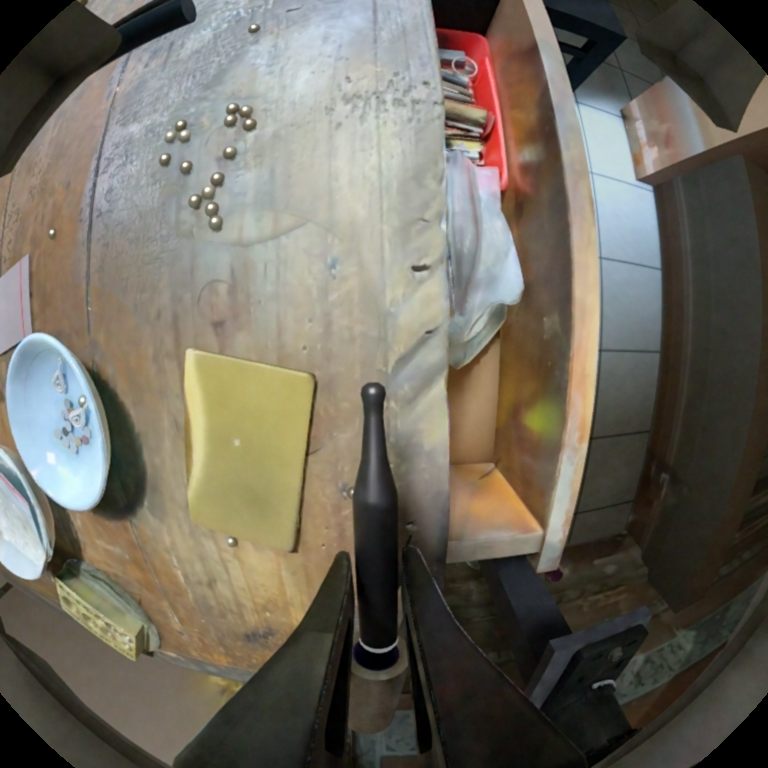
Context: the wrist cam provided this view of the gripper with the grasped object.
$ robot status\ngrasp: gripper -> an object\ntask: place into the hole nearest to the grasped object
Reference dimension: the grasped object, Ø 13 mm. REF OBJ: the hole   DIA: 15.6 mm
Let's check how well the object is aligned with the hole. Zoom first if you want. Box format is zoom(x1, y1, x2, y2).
zoom(260, 530, 480, 750)
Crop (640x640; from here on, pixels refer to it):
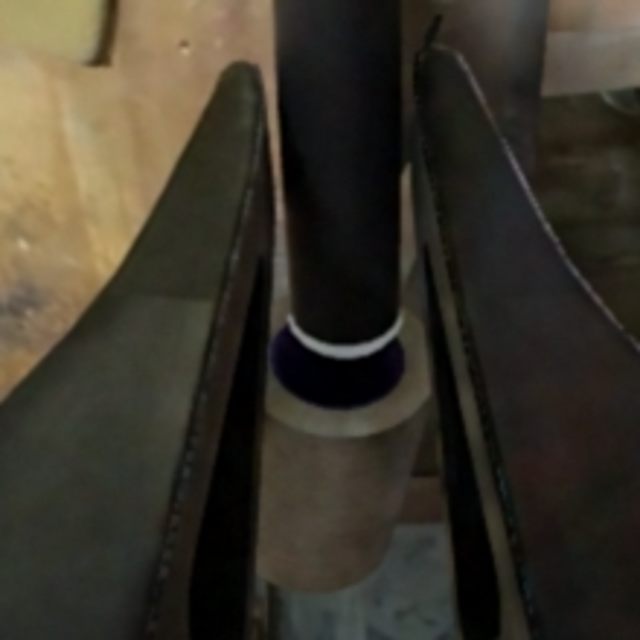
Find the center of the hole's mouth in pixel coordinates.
(337, 357)
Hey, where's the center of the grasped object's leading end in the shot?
(346, 328)
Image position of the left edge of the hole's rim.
(276, 349)
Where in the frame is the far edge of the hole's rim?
(344, 312)
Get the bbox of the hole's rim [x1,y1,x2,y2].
[276, 312, 399, 405]
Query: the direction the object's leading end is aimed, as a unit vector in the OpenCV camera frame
[0.01, 1.00, 0.06]
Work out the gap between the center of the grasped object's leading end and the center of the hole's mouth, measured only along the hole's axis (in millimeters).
11.5
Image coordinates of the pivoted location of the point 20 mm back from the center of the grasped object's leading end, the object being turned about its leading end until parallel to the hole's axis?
(360, 227)
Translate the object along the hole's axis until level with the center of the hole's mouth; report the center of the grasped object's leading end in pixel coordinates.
(339, 376)
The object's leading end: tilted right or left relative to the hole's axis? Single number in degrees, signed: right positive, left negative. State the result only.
6.1
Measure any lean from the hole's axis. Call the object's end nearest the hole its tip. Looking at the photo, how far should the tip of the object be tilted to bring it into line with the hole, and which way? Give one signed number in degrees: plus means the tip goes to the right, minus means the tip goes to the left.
-6.1°
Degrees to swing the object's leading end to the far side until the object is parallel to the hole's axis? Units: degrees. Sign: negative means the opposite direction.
7.5
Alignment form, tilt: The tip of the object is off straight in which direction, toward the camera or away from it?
The tip is off straight by 7.5° toward the camera.
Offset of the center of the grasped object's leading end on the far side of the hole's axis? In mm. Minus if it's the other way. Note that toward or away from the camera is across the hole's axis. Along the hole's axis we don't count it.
-3.0
